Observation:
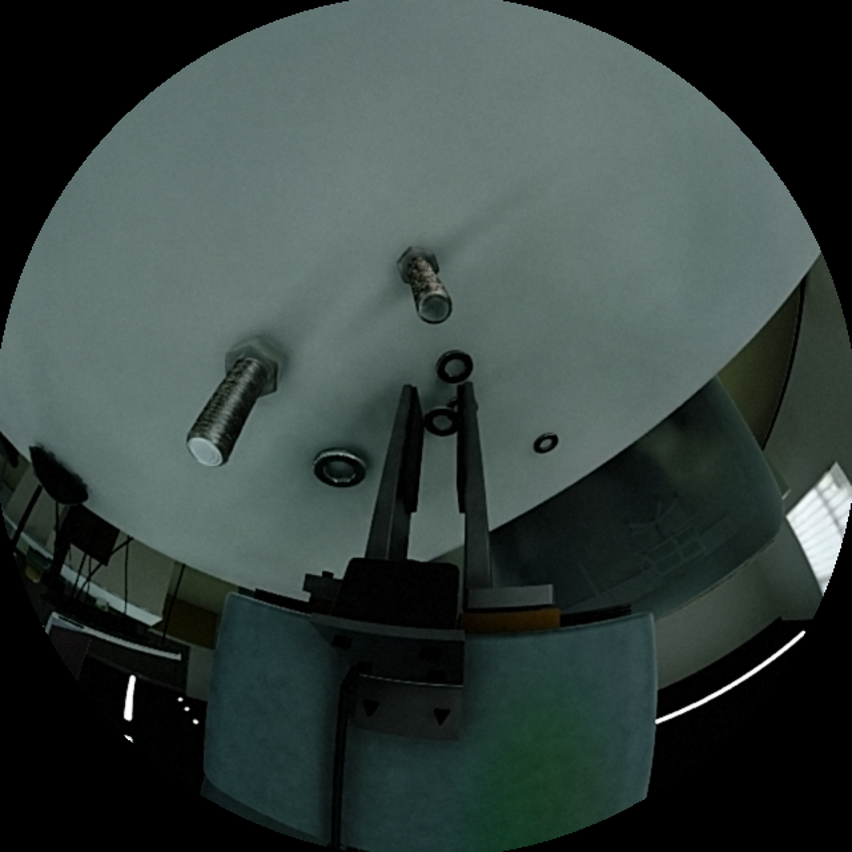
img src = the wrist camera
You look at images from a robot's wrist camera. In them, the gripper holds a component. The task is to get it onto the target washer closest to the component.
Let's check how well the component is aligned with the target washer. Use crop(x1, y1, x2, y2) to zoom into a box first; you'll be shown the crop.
crop(360, 340, 500, 480)
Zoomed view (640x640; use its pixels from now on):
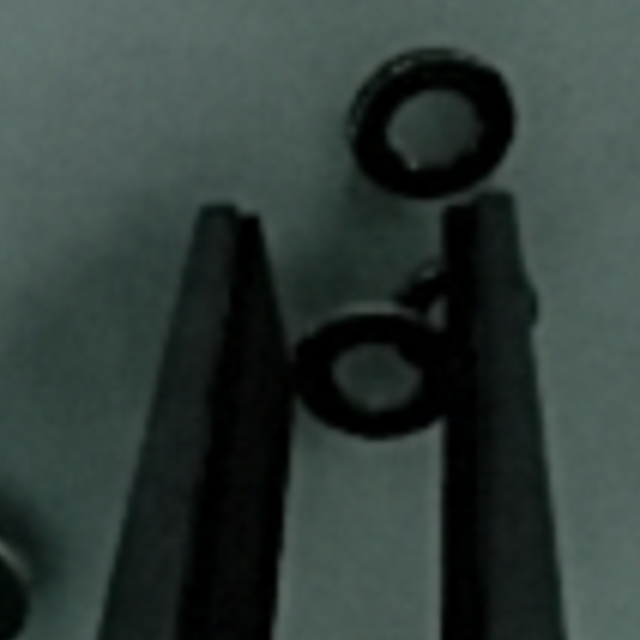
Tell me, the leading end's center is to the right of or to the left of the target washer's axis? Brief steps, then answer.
Leading end at [377, 368], target washer at [466, 320]
Gap along the axis ≈ 13.7 mm
Pushed straight on, it lands at [361, 296]
Its miss has a component of 95.1 px to the left
Scale that way ≈ 7.91 px/mm
Offset = 95.1 / 7.91 = 12.0 mm
So: Left
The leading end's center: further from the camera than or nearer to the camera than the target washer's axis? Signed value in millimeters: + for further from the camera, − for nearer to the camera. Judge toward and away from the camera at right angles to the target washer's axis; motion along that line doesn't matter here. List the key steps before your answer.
Leading end at [377, 368], target washer at [466, 320]
Gap along the axis ≈ 13.7 mm
Pushed straight on, it lands at [361, 296]
Its miss has a component of 50.3 px nearer to the camera
Scale that way ≈ 6.09 px/mm
Offset = 50.3 / 6.09 = 8.3 mm
So: -8.3
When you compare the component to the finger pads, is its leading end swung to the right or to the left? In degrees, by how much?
Unclear from this view: somewhere between 40° left and 42° right. A closer look or another angle would help.
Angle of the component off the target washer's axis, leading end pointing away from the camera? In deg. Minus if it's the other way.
3
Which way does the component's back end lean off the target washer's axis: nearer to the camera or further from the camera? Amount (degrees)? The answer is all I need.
Nearer, 3°
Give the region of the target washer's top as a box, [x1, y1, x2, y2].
[390, 258, 539, 378]
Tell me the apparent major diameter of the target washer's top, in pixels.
153 px
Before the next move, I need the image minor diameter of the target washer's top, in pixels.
116 px
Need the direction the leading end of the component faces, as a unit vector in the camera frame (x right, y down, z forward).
[0.09, -0.66, 0.74]
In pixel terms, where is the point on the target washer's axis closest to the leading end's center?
[487, 391]
